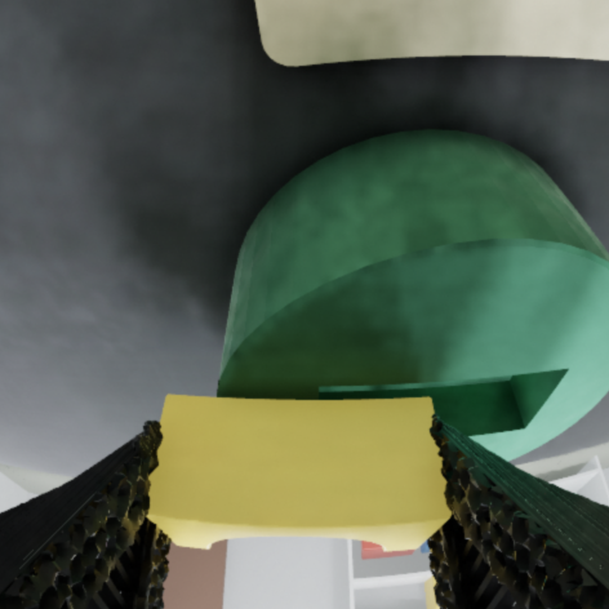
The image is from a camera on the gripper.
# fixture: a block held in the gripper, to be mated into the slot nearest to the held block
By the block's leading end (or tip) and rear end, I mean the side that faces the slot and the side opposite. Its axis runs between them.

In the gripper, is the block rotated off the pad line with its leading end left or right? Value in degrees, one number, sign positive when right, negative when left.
2
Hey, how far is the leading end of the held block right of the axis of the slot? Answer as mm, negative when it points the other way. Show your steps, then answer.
Leading end at [298, 427], slot at [440, 414]
Gap along the axis ≈ 0.5 mm
Pushed straight in, it lands at [298, 425]
Its miss has a component of 143.8 px left
Scale that way ≈ 4.2 px/mm
Offset = 143.8 / 4.2 = 34.2 mm
Answer: -34.2
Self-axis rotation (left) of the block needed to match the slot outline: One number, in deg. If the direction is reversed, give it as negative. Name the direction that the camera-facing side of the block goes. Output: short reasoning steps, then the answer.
Across its leading end, its midline runs from [179, 421] to [417, 424]
Matched to the slot, that would run from [180, 422] to [417, 424]
So it's rolled about 1° right
Answer: 1
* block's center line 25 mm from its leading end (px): [296, 527]
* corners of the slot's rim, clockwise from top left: [319, 386], [569, 368], [525, 428], [315, 446]
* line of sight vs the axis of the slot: 63°
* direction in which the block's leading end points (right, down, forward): [0.02, -0.63, 0.78]
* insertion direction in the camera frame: [0.01, -0.63, 0.78]
